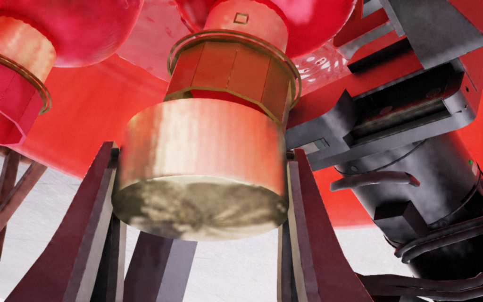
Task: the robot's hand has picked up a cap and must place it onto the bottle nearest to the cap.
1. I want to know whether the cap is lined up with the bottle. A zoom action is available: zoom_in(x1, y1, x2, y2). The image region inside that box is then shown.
zoom_in(30, 0, 300, 270)
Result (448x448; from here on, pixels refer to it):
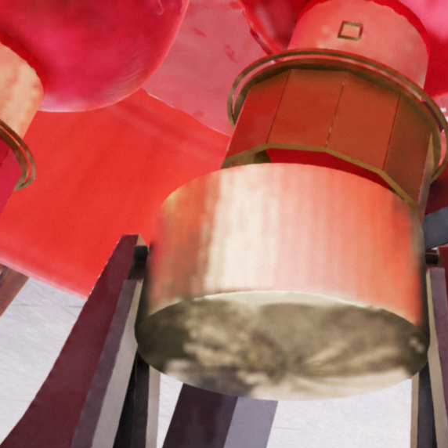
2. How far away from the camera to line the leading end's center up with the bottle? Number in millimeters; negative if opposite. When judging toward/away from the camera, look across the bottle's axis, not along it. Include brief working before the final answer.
Leading end at (290, 239), bottle at (316, 211)
Gap along the axis ≈ 12.7 mm
Pushed straight on, it lands at (306, 182)
Its miss has a component of 24.9 px closer to the camera
Scale that way ≈ 2.79 px/mm
Offset = 24.9 / 2.79 = 8.9 mm
Final answer: 8.9
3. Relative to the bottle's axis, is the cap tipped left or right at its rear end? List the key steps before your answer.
Leading end at (290, 239)
20 mm back along its center line: (285, 344)
If it were straight, that would be at (261, 341)
The difference has a component of 23.1 px right
At about 6.06 px/mm, that's 23.1 / 6.06 = 3.8 mm
Its rear end leans asin(3.8 / 20) = 11° that way, so its leading end points left
Final answer: Right
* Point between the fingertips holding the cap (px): (289, 256)
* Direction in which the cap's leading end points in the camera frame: [0.01, -0.87, 0.49]
